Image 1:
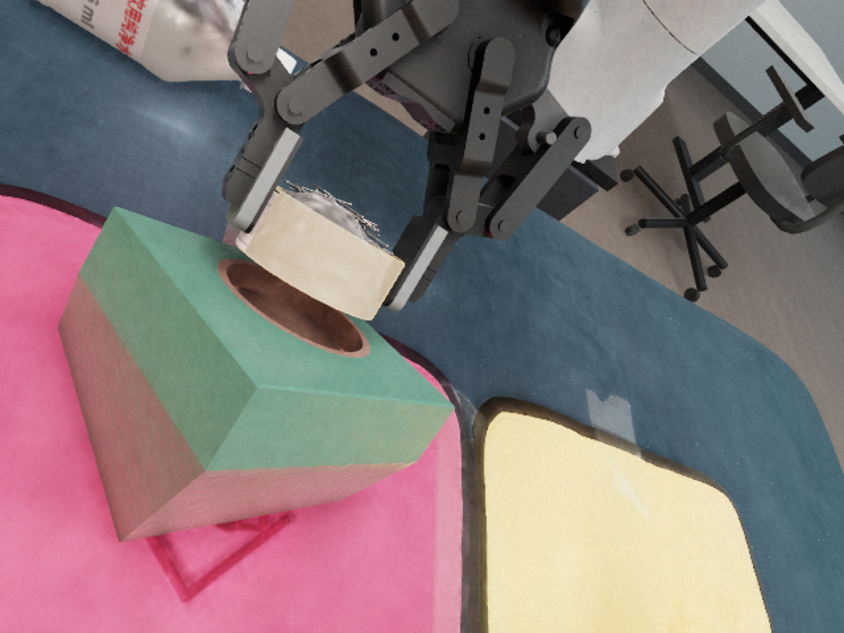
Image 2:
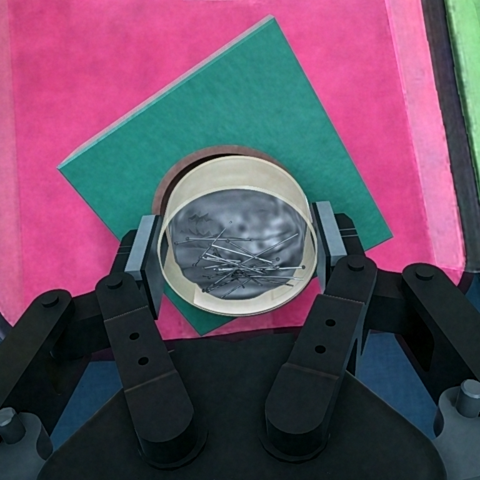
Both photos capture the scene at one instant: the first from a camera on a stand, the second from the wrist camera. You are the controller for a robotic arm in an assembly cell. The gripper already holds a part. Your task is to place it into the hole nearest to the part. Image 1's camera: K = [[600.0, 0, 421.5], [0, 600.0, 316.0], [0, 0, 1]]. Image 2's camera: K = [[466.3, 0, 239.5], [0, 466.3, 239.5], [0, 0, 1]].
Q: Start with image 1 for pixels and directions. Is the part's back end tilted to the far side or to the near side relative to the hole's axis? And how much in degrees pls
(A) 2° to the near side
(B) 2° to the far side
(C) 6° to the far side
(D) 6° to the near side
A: C

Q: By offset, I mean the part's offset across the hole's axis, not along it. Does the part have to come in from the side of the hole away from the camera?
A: No

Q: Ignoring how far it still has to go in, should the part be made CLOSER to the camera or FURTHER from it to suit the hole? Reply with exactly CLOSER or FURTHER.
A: FURTHER
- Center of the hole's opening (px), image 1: (297, 306)
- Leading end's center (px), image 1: (305, 280)
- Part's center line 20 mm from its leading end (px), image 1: (332, 234)
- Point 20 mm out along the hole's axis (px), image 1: (323, 263)
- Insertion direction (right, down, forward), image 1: [-0.55, 0.82, 0.19]
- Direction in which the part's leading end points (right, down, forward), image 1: [-0.52, 0.85, 0.09]
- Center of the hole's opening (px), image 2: (229, 220)
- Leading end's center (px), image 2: (237, 221)
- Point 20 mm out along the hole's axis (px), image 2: (228, 242)
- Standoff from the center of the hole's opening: 12.1 mm
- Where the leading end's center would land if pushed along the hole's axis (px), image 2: (237, 209)
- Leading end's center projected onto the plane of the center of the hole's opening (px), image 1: (289, 306)

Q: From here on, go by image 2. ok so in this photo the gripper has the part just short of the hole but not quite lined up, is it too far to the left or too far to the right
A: too far to the right

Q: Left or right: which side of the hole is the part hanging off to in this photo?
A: right
